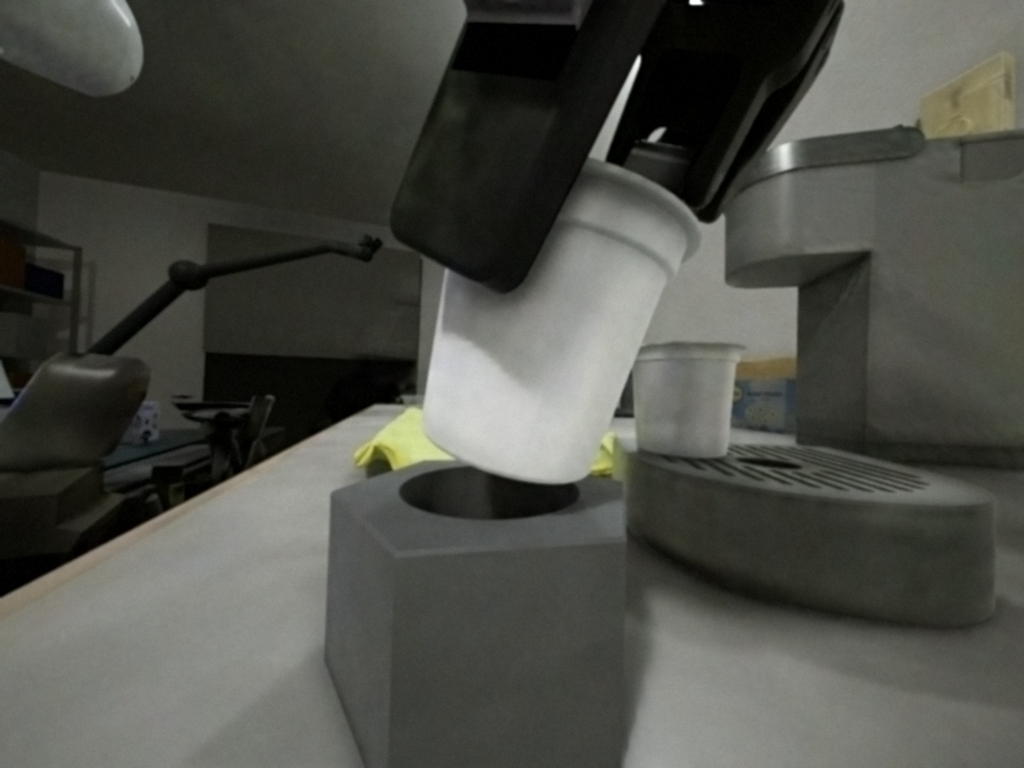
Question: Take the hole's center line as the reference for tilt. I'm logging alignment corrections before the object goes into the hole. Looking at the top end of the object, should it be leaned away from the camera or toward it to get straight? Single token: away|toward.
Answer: away
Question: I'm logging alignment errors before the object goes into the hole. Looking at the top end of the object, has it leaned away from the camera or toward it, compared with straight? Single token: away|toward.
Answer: toward
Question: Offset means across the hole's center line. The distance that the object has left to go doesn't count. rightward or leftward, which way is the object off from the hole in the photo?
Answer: rightward
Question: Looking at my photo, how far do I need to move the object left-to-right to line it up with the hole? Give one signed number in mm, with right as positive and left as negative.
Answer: -3 mm
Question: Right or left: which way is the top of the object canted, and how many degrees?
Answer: Right, 13 degrees
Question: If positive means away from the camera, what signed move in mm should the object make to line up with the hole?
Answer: +5 mm
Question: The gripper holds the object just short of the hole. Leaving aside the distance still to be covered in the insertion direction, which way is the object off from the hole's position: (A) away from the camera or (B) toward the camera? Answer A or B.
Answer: B
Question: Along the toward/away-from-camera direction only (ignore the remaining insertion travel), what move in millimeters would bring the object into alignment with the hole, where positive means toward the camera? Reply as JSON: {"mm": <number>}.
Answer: {"mm": -5}
